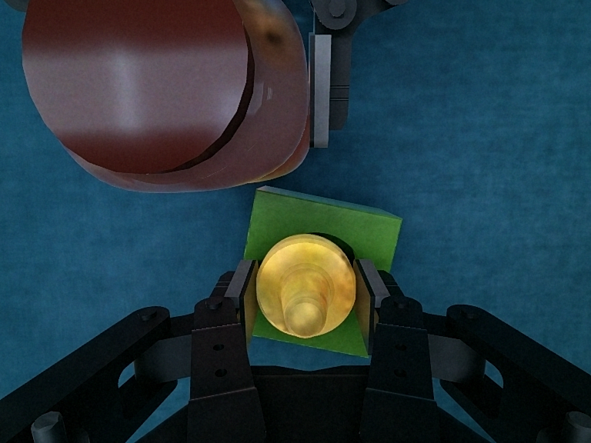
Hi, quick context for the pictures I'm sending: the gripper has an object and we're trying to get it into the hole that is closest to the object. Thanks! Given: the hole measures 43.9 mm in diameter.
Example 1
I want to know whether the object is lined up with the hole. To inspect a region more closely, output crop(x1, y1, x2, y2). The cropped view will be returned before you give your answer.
crop(180, 150, 400, 370)
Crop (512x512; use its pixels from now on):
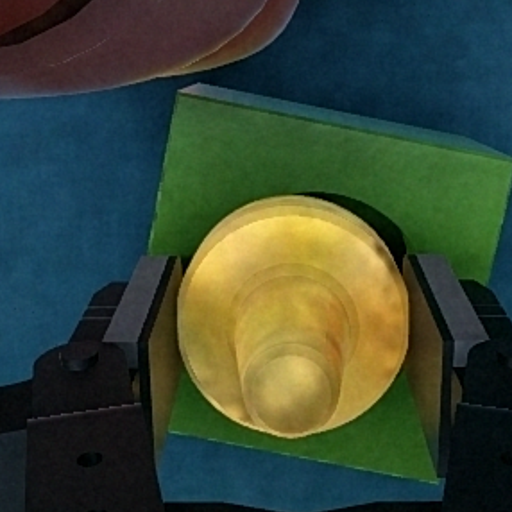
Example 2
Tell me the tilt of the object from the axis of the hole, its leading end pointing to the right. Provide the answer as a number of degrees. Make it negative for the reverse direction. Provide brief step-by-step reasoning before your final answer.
Leading end at (292, 302)
30 mm back along its center line: (292, 349)
If it were straight, that would be at (296, 359)
The difference has a component of 2.5 px to the left
At about 6.39 px/mm, that's 2.5 / 6.39 = 0.4 mm
Its back end leans asin(0.4 / 30) = 1° that way, so its leading end points to the right
Answer: 1
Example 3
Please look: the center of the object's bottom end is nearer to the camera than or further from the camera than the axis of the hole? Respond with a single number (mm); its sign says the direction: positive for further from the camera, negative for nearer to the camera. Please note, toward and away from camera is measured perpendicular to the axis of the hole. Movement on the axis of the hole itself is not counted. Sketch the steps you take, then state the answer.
Leading end at (292, 302), hole at (315, 304)
Gap along the axis ≈ 1.5 mm
Pushed straight in, it lands at (292, 300)
Its miss has a component of 6.0 px nearer to the camera
Scale that way ≈ 5.01 px/mm
Offset = 6.0 / 5.01 = 1.2 mm
Answer: -1.2
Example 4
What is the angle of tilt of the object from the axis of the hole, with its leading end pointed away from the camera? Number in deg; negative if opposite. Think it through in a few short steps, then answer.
If it were straight, the object would be seen about 17° from end-on
It's seen about 14° from end-on
Its back end leans 17 - 14 = 3° nearer to the camera, so its leading end points further from the camera
Answer: 3
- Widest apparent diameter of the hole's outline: 226 px
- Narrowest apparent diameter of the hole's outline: 218 px
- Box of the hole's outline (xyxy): [204, 192, 429, 411]
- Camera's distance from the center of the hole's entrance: 16.6 cm
